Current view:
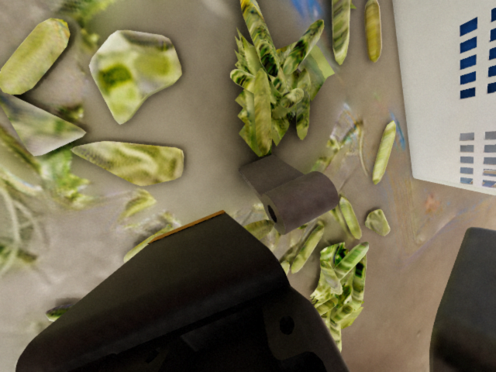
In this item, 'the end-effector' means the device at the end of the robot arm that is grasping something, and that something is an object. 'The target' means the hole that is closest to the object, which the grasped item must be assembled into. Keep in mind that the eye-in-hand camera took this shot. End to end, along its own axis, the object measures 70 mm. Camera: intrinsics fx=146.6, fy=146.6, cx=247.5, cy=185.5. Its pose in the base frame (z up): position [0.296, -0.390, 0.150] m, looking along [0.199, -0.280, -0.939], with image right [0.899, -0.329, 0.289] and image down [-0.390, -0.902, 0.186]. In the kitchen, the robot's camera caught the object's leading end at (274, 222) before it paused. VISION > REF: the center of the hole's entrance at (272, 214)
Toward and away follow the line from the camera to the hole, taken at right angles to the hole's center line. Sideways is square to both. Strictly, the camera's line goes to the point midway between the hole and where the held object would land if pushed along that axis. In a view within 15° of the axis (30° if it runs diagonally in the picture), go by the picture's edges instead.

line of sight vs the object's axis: 80°
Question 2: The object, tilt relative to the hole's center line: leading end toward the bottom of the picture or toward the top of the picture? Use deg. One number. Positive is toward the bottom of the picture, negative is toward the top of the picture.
1
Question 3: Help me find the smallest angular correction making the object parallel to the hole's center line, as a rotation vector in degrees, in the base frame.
[0, 4, -2]
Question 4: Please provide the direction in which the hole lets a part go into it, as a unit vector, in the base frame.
[1.00, 0.00, 0.00]
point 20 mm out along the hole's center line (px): (246, 227)
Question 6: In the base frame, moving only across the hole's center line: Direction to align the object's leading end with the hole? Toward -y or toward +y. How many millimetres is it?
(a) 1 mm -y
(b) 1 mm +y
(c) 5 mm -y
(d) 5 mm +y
d
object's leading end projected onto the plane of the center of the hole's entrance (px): (275, 221)
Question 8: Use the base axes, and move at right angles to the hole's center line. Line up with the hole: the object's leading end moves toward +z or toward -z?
-z
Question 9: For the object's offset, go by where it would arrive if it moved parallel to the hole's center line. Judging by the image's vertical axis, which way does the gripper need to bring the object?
Up
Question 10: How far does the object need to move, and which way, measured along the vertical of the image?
5 mm toward the top
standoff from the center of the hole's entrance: 1 mm
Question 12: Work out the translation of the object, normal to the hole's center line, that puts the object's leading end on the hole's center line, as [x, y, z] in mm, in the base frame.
[0.0, 4.8, -2.5]
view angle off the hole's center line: 75°
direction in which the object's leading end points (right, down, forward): [0.91, -0.40, 0.12]
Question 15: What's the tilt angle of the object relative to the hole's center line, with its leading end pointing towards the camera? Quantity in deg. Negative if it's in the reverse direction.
5
